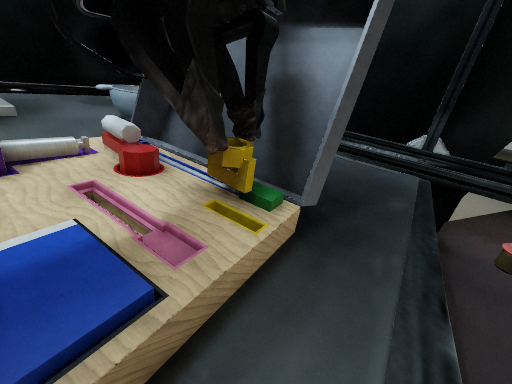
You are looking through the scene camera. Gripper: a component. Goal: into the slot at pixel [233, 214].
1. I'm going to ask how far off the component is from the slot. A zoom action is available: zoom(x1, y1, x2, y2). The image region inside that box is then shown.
zoom(180, 120, 310, 250)
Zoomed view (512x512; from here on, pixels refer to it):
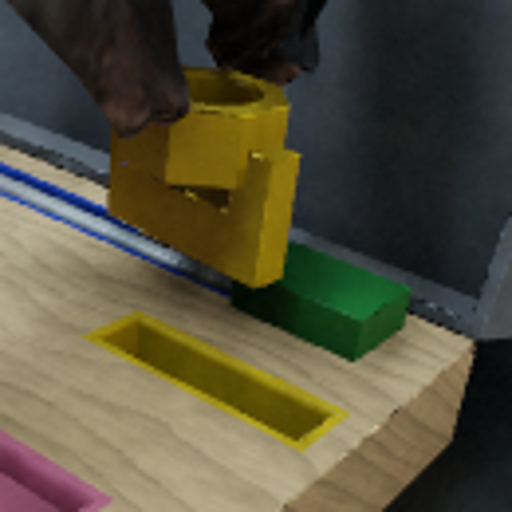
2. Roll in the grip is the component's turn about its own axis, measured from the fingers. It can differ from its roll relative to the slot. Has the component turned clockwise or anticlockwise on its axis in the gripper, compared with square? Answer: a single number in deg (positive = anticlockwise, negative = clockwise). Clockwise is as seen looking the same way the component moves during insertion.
-6
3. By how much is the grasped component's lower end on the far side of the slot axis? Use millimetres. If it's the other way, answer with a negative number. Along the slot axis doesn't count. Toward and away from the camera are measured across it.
+25
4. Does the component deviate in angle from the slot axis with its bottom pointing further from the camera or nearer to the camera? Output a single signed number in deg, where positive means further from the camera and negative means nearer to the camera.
+1
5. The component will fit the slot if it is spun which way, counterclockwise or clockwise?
counterclockwise
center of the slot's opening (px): (211, 373)
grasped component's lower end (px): (190, 245)
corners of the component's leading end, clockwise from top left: (105, 214), (134, 206), (282, 278), (255, 290)
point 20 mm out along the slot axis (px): (226, 256)
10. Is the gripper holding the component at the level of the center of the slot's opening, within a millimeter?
no
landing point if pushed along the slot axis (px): (185, 295)
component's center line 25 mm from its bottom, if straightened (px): (205, 105)
